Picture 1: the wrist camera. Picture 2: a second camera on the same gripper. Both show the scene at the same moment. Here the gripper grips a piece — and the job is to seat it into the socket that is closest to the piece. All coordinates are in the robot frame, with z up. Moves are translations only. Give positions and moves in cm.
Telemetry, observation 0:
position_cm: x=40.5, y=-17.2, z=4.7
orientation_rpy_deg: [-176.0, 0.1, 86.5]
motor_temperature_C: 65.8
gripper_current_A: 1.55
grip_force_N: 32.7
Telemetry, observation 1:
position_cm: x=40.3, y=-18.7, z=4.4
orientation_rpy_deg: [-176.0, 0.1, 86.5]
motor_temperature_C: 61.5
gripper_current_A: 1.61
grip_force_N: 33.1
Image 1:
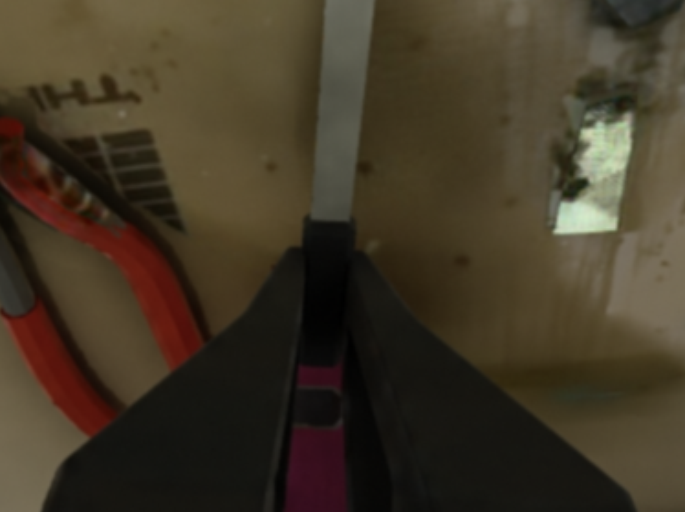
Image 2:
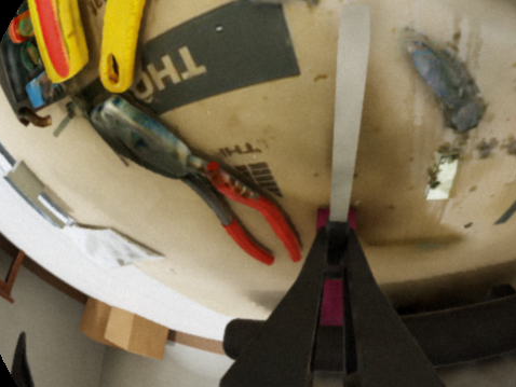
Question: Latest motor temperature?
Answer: 61.5 C

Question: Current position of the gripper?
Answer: x=40.3, y=-18.7, z=4.4

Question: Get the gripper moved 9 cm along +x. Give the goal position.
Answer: x=49.3, y=-18.7, z=4.4
